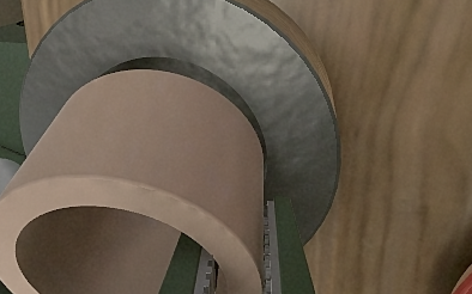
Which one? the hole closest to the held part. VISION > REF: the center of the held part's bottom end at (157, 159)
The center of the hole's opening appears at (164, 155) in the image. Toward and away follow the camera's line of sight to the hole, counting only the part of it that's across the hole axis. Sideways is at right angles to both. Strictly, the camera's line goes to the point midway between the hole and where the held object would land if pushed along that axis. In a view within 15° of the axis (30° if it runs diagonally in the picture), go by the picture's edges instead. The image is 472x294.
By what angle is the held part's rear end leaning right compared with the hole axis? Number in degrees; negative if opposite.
12

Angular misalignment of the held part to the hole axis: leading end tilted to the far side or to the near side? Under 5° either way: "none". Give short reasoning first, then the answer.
If it were straight, the held part would be seen about 35° from end-on
It's seen about 44° from end-on
Its rear end leans 44 - 35 = 9° to the far side, so its leading end points to the near side
Answer: near side

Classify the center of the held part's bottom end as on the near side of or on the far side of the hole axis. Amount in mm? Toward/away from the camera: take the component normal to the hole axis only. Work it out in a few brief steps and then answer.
Leading end at (157, 159), hole at (164, 155)
Gap along the axis ≈ 10.3 mm
Pushed straight in, it lands at (166, 147)
Its miss has a component of 7.2 px to the near side
Scale that way ≈ 2.09 px/mm
Offset = 7.2 / 2.09 = 3.4 mm
Answer: 3.4 mm to the near side
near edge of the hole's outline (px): (218, 76)
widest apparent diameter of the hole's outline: 203 px
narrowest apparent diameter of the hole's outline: 170 px
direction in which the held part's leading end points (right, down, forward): [0.14, -0.57, 0.81]
